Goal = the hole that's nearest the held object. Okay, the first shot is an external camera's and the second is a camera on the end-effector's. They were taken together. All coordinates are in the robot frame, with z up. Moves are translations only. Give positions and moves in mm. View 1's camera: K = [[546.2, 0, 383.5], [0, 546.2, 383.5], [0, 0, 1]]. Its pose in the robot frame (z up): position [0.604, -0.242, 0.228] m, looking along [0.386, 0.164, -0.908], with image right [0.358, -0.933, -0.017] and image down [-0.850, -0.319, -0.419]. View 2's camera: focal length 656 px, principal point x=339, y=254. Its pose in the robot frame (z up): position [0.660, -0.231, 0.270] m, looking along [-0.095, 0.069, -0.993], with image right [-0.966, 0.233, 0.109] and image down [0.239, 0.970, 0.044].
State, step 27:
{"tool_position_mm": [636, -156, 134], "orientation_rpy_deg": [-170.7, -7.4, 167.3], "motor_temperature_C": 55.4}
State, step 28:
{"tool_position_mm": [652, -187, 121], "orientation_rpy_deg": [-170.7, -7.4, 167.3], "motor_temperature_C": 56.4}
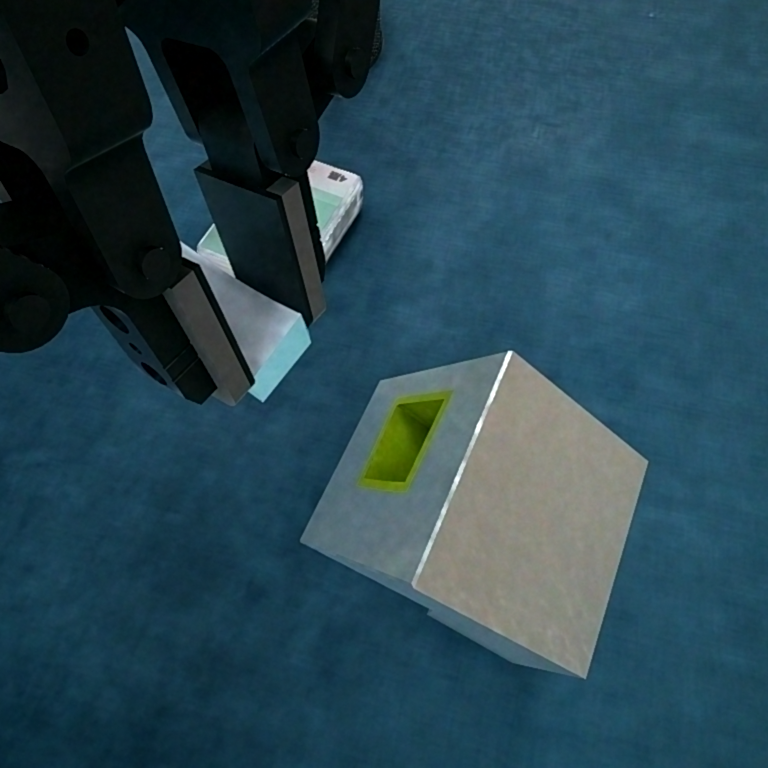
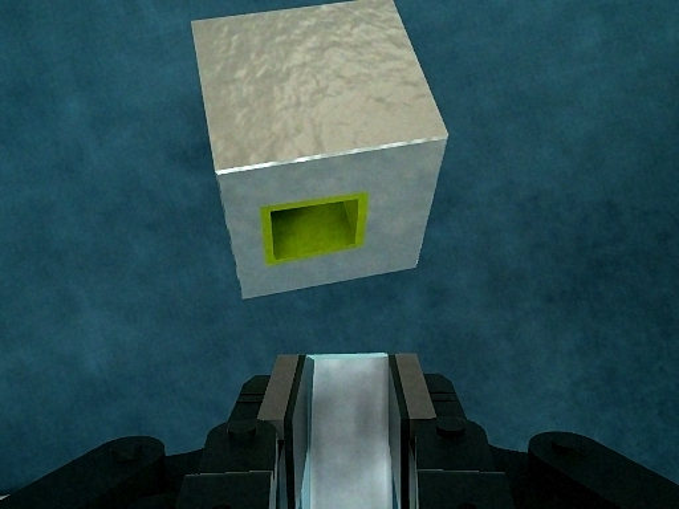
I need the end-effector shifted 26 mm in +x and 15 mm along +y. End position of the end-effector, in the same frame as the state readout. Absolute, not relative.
[678, -172, 121]

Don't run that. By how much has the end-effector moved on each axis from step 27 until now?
[16, -31, -13]

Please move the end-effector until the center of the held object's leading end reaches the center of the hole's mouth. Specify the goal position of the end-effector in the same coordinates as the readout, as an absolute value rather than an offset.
[651, -217, 100]
